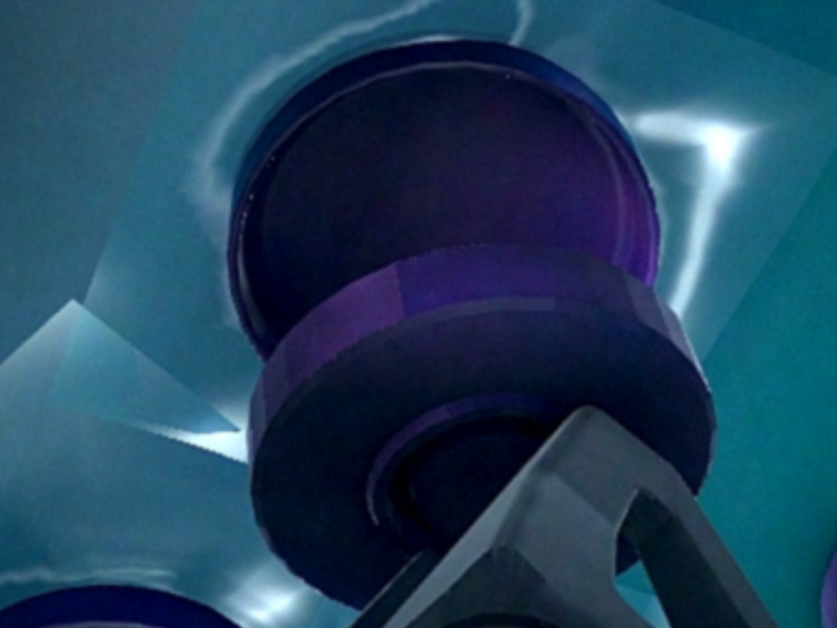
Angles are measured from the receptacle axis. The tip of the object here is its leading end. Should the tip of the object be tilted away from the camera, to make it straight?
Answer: Yes

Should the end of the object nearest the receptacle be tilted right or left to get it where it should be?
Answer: right

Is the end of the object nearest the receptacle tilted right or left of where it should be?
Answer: left
